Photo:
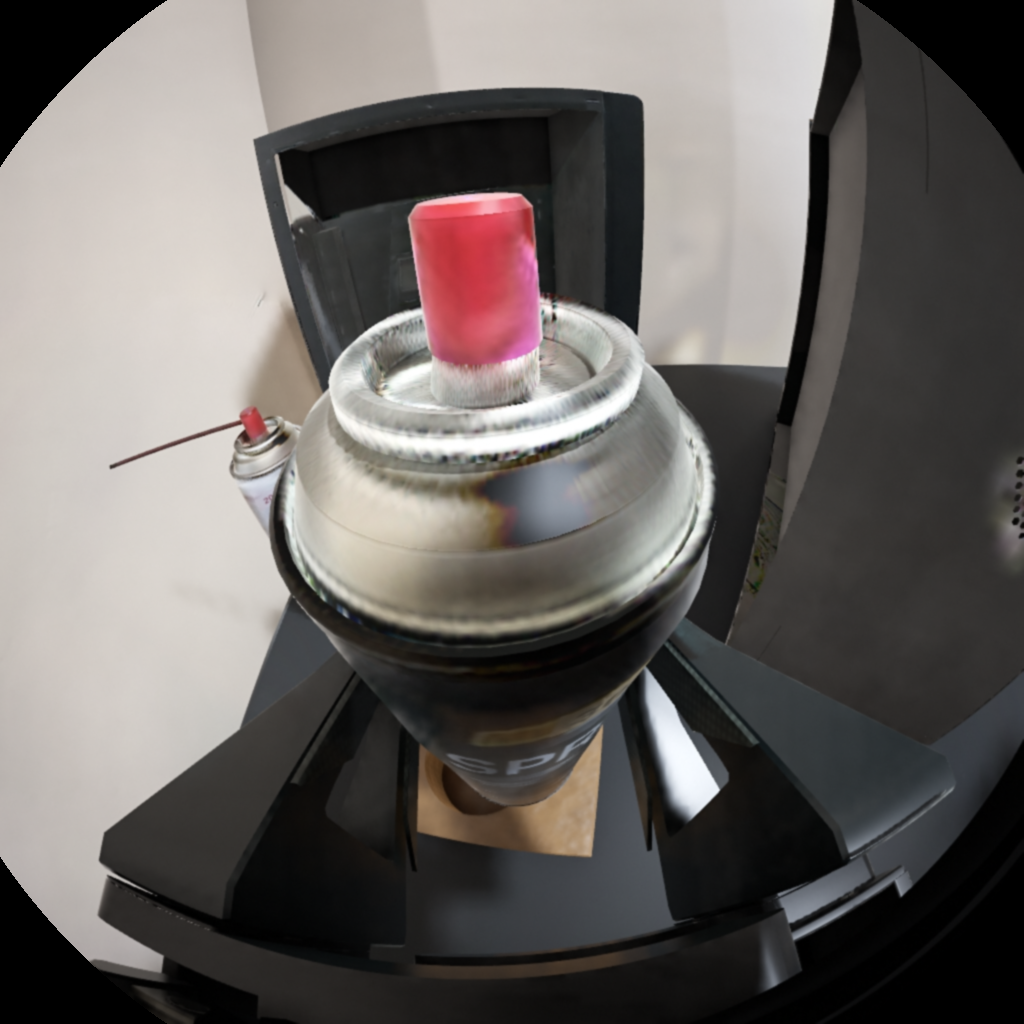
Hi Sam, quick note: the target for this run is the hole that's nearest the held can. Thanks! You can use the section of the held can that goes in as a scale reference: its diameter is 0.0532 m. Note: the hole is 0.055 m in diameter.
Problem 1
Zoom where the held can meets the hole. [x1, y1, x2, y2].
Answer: [240, 300, 790, 850]
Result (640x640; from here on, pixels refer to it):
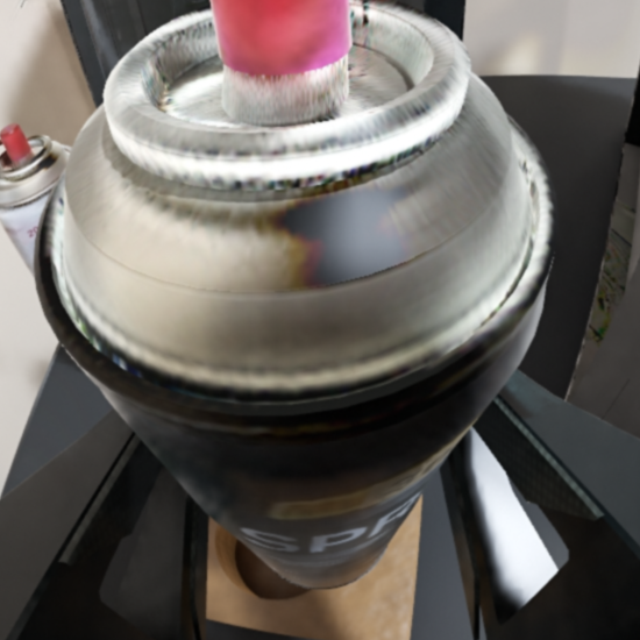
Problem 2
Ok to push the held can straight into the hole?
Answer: Not yet. Tilt the held can's rear end 5° left and 3° up in the image, pivoting on its leading end. Shift the held can 22.5 mm left and 0.9 mm down in the image. Then push it straight in.
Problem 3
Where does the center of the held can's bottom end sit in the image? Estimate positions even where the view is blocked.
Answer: (322, 521)
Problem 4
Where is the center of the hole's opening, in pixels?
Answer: (276, 538)
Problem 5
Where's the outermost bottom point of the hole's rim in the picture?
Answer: (274, 599)
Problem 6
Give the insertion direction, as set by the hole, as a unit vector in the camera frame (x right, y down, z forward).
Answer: [0.12, 0.71, 0.69]
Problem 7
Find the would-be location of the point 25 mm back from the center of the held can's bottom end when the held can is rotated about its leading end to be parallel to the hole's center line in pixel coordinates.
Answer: (314, 504)
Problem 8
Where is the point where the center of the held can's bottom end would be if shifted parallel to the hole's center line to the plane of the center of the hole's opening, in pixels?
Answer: (329, 536)
